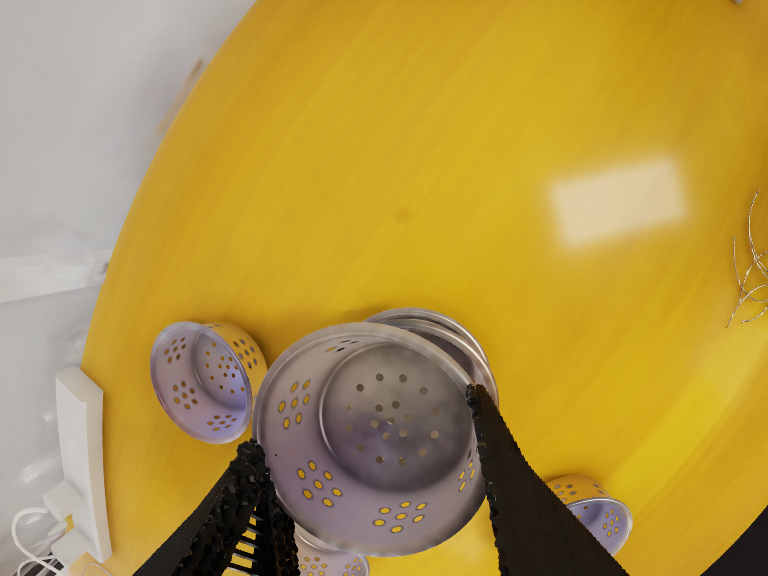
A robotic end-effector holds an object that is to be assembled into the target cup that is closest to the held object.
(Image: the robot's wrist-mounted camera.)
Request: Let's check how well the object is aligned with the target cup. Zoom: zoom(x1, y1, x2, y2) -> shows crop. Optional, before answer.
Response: zoom(220, 186, 610, 576)
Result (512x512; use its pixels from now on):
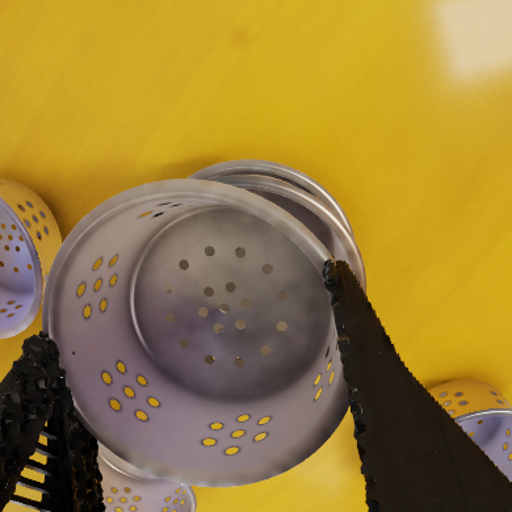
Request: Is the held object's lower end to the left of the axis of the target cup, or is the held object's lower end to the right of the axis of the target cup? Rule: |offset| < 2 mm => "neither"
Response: left
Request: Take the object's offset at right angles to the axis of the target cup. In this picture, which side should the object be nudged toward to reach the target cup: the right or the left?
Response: It should be nudged toward the right.
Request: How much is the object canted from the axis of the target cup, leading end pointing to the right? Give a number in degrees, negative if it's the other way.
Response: 8
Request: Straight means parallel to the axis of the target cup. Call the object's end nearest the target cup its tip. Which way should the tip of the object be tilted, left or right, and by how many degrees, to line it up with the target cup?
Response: Left, 8 degrees
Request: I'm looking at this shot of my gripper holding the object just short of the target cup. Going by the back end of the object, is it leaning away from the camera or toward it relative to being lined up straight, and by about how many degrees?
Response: Toward the camera, 11°
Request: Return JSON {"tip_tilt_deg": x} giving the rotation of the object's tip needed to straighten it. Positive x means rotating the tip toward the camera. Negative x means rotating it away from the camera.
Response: {"tip_tilt_deg": 11}
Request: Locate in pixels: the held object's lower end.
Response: [224, 307]
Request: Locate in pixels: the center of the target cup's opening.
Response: [242, 296]
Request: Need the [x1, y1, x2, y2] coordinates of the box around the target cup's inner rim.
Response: [133, 188, 355, 384]
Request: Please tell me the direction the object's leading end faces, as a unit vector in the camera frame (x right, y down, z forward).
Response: [0.26, 0.08, 0.96]
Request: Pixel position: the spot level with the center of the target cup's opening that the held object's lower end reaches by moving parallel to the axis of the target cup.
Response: [229, 294]
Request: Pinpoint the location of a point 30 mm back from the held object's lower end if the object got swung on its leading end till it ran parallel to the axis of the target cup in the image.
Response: [206, 366]
